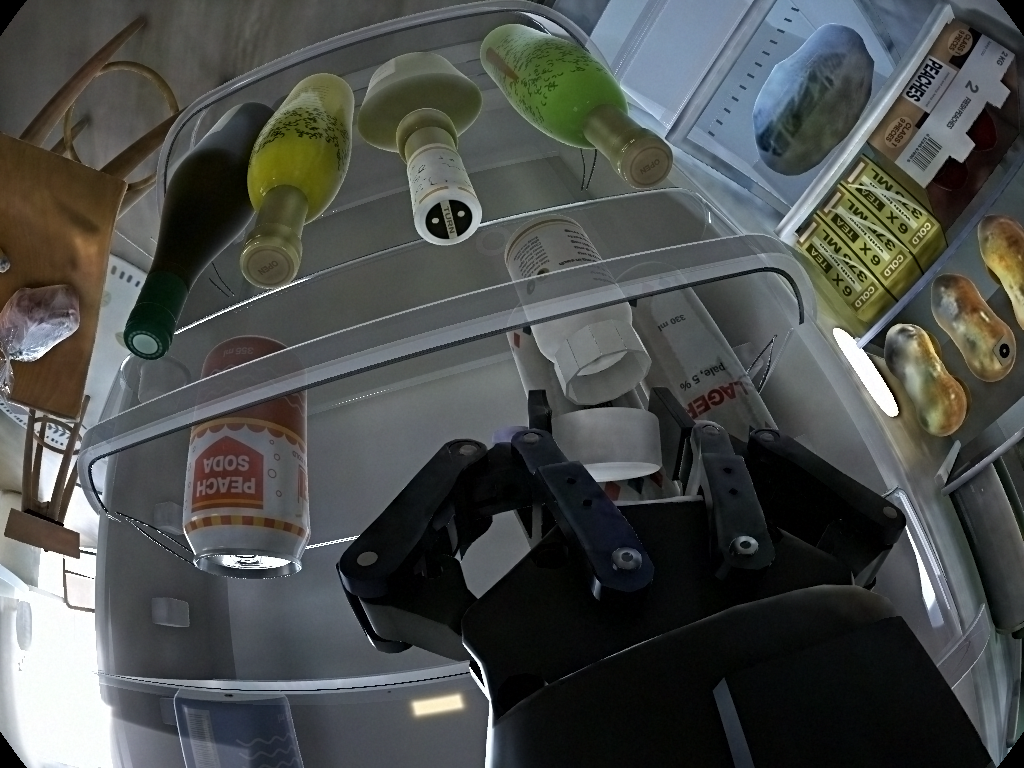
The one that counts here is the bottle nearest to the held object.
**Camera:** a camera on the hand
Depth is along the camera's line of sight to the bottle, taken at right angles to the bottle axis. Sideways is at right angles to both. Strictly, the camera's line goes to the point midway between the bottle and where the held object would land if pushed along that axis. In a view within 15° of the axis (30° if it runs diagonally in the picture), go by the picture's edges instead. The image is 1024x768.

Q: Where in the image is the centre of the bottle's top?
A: [609, 379]
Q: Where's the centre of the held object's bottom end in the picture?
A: [601, 425]
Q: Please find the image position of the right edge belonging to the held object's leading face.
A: [658, 418]
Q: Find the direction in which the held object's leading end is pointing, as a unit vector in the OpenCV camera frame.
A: [0.00, -0.93, 0.37]
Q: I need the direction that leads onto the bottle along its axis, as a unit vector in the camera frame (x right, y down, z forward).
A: [-0.25, -0.81, 0.53]
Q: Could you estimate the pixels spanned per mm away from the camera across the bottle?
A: 1.2
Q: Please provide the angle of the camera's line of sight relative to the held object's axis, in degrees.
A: 74.1
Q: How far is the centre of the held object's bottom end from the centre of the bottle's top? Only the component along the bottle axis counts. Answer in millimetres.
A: 17.8 mm
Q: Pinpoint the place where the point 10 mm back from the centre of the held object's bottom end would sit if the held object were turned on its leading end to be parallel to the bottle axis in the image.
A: [610, 448]
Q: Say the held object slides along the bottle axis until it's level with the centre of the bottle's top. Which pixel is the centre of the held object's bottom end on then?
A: [585, 387]
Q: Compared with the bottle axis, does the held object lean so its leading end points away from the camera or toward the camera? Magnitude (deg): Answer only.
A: 5.4° toward
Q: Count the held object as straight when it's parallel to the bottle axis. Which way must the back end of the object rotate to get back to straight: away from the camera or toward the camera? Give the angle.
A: Toward the camera, 5.4°
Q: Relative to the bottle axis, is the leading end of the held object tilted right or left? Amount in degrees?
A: 17.1° right
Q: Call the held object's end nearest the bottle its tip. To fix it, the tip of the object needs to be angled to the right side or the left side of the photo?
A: It needs to be angled to the left side.
